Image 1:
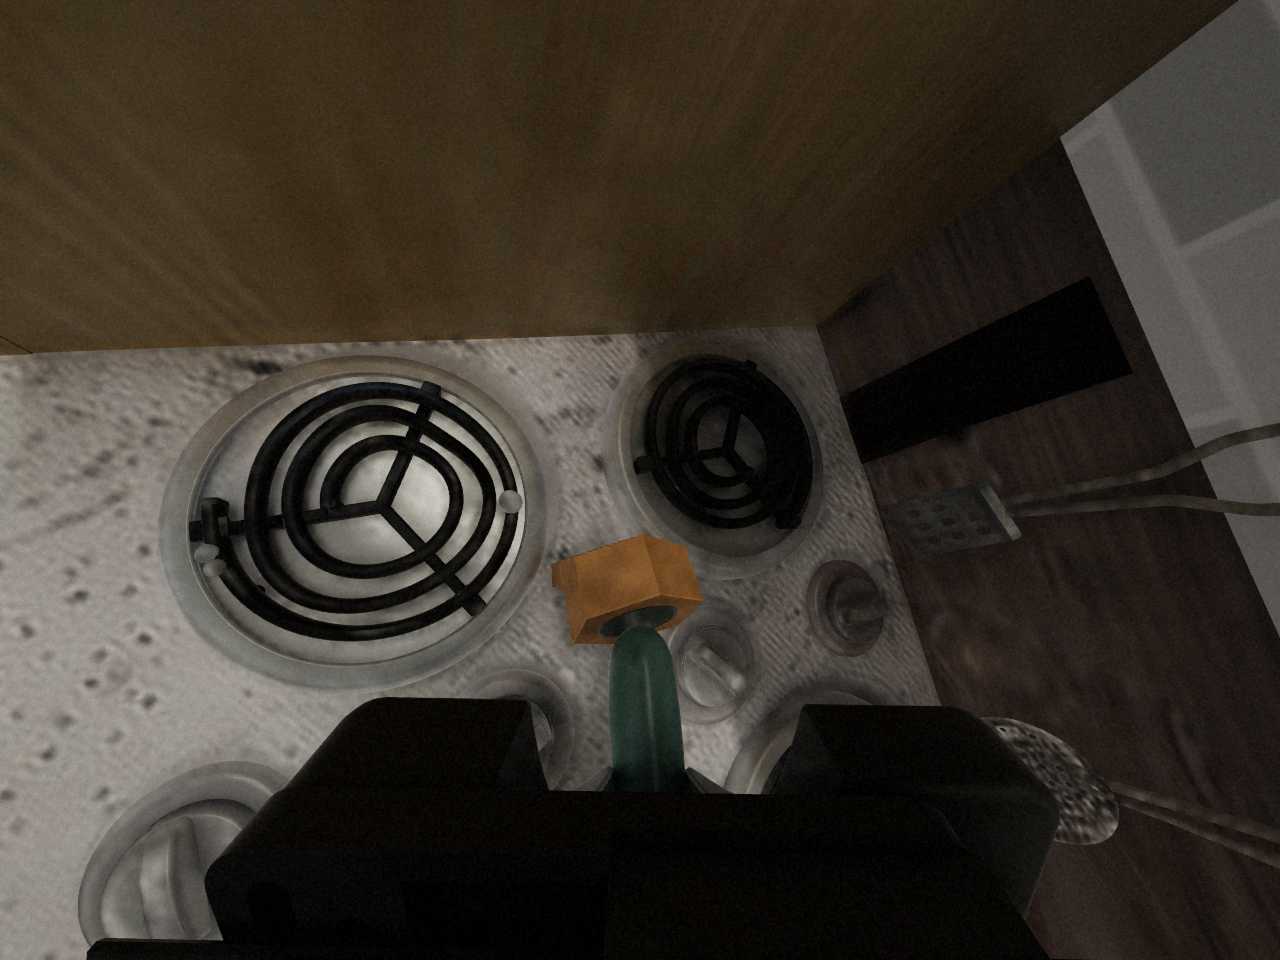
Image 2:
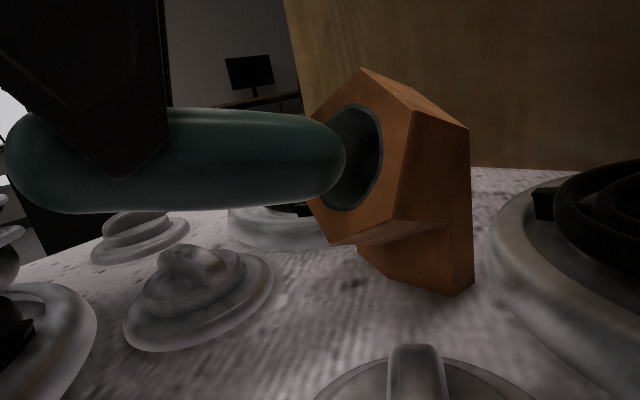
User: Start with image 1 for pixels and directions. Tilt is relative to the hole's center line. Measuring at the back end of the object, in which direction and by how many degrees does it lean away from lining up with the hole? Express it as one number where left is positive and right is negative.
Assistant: +10°

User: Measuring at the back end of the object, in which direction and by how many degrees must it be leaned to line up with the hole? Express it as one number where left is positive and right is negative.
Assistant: -10°

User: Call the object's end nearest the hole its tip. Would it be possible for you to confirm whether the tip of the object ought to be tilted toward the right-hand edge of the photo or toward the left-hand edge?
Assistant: It ought to be tilted toward the left-hand edge.

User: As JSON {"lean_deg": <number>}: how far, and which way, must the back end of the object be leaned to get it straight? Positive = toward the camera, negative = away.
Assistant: {"lean_deg": 6}

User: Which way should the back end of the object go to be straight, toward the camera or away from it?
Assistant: Toward the camera, by 6°.

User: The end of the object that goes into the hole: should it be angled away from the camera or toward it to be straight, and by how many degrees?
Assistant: Away from the camera, 6°
